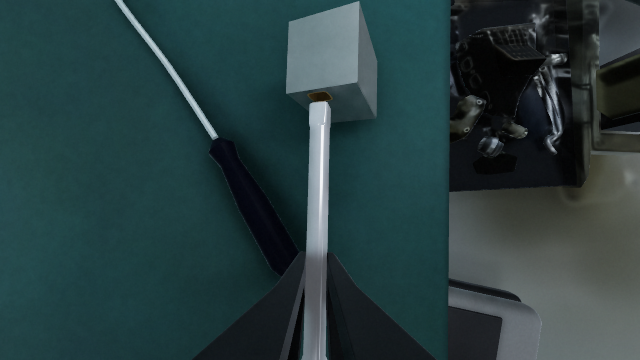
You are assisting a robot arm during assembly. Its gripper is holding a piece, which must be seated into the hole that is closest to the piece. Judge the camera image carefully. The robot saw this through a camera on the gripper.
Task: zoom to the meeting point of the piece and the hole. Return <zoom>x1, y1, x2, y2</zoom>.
<zoom>240, 40, 380, 180</zoom>
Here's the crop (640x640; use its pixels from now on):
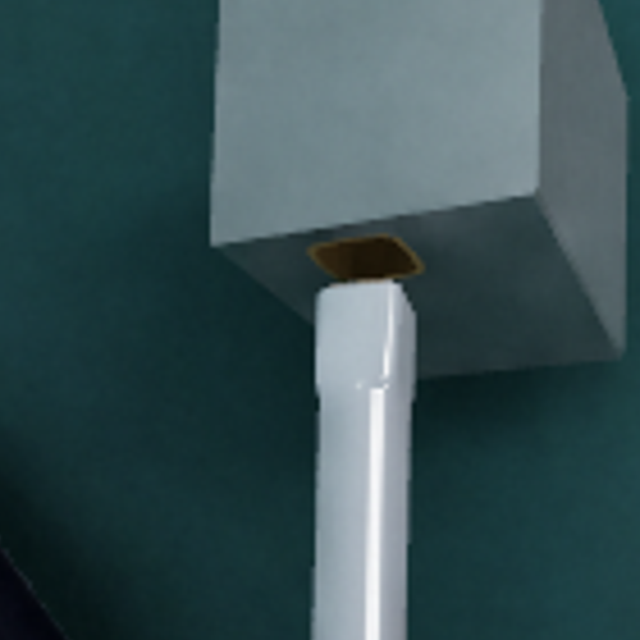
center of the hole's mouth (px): [366, 260]
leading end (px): [367, 296]
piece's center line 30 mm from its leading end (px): [361, 557]
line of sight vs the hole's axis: 67°
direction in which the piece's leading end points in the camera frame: [0.02, -0.99, 0.13]
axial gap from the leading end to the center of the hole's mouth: 7.6 mm
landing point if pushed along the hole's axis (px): [369, 230]

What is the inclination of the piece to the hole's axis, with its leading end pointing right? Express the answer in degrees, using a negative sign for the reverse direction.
0

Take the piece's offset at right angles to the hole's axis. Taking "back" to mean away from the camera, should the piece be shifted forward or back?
back

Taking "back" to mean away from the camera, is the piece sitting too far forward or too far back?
too far forward
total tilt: 4°
